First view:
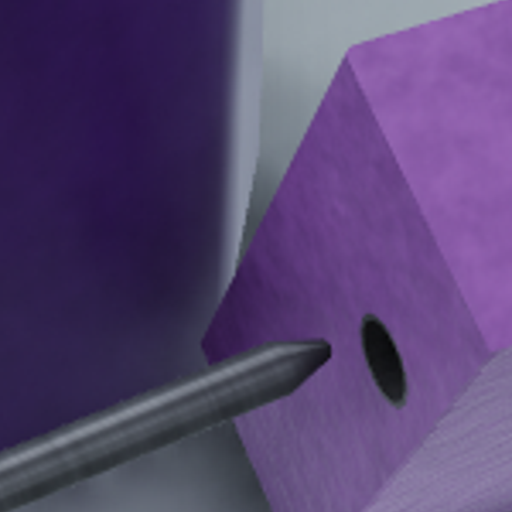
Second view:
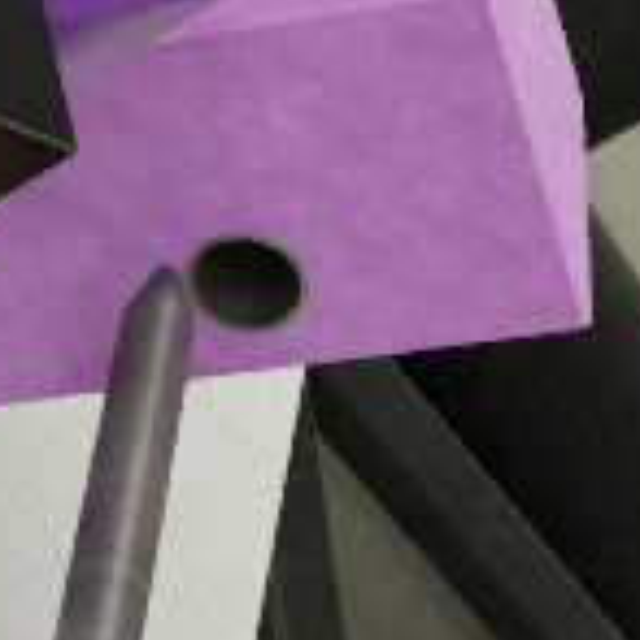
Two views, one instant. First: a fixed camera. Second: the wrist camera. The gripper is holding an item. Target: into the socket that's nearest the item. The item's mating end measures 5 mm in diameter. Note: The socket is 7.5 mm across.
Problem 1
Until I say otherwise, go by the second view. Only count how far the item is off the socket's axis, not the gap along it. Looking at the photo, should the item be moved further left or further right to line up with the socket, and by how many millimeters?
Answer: Further right, 5.3 mm
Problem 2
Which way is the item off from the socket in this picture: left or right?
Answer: left
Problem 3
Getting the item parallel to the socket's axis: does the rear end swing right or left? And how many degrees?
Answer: 0°
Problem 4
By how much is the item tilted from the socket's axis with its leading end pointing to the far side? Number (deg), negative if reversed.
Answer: -4
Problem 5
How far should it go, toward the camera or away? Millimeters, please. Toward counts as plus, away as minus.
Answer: -1.7 mm
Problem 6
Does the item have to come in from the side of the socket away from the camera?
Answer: No
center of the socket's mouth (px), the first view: [383, 360]
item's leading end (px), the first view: [329, 347]
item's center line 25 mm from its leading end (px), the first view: [75, 452]
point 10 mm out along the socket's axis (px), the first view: [279, 396]
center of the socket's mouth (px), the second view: [246, 283]
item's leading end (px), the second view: [168, 272]
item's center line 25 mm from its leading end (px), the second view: [110, 576]
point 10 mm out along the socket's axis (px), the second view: [230, 386]
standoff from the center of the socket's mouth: 2.5 mm
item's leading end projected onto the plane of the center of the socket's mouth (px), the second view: [173, 247]
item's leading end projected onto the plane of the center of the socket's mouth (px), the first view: [354, 338]
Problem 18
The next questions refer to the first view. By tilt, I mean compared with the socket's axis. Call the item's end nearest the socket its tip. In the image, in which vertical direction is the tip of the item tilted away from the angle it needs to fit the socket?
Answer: Up
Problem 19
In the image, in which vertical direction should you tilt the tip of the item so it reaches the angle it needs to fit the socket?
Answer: Down
